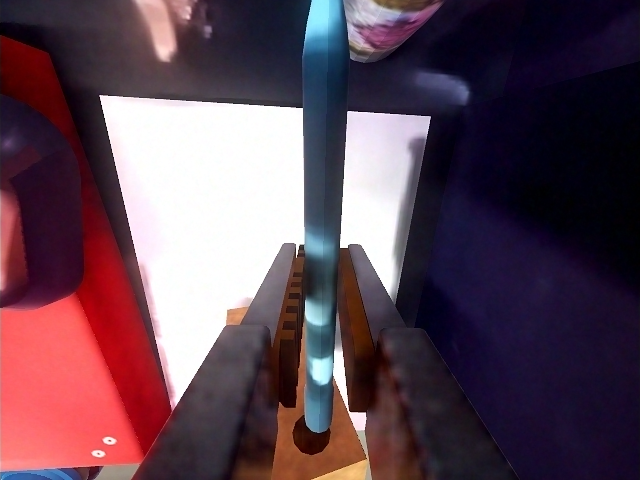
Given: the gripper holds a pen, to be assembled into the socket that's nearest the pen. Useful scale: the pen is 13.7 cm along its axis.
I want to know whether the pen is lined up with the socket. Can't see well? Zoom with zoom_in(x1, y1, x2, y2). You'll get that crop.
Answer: zoom_in(240, 280, 420, 460)
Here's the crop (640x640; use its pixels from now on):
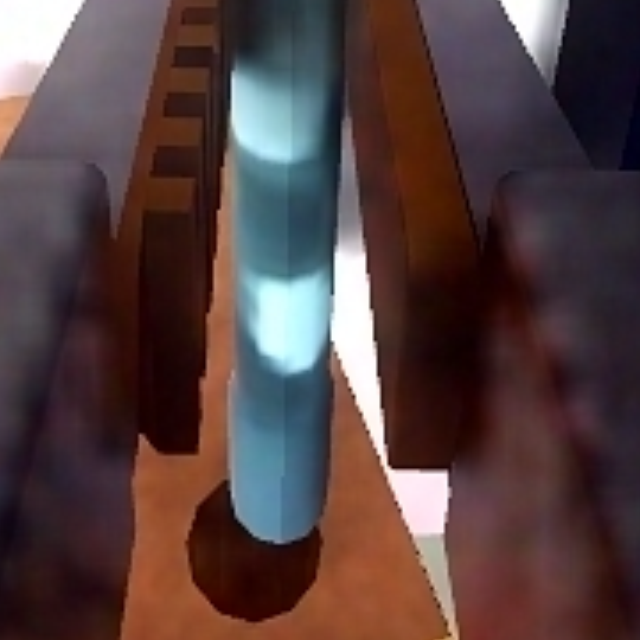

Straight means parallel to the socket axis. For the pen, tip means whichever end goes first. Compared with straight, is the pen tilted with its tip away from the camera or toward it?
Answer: It's tilted with its tip away from the camera.

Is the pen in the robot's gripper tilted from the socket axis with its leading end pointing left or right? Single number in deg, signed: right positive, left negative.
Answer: 1.0

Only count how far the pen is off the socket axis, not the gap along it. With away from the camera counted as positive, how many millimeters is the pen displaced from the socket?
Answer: -2 mm

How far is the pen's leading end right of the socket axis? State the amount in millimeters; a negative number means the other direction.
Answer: 3

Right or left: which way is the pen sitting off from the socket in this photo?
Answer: right

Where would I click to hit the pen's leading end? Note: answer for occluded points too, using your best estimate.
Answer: (279, 496)

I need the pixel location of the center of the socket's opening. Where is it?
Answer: (254, 542)

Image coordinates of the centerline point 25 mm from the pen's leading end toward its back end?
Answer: (282, 344)

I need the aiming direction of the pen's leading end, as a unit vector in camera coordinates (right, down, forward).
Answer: [-0.02, 0.92, 0.40]

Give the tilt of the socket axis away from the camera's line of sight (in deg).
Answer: 30.8

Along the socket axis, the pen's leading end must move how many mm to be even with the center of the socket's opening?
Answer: 12 mm

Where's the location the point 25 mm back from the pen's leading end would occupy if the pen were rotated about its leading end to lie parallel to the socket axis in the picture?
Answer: (287, 333)

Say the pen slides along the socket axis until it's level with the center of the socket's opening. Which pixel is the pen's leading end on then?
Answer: (275, 564)
